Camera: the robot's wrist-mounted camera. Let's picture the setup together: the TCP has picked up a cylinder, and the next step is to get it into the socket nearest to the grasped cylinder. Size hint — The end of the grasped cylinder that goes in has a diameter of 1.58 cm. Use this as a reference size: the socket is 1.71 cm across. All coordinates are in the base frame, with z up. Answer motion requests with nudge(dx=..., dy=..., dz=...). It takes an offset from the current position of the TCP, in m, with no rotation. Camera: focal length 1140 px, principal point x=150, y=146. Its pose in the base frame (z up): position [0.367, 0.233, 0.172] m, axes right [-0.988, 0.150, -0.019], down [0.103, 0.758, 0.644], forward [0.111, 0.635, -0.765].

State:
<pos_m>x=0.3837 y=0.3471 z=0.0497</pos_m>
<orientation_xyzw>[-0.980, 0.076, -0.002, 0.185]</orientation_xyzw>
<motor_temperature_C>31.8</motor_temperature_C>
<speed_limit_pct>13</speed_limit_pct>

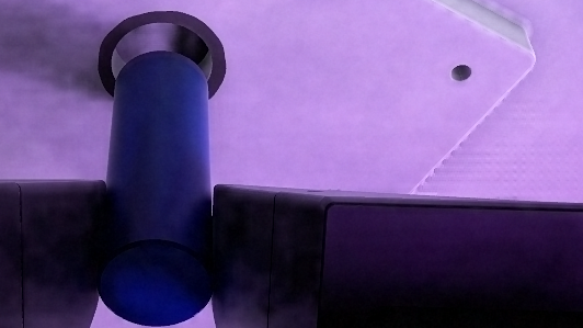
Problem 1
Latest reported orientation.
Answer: [-0.980, 0.076, -0.002, 0.185]

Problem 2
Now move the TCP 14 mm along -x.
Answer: nudge(dx=-0.0140, dy=0.0000, dz=0.0000)
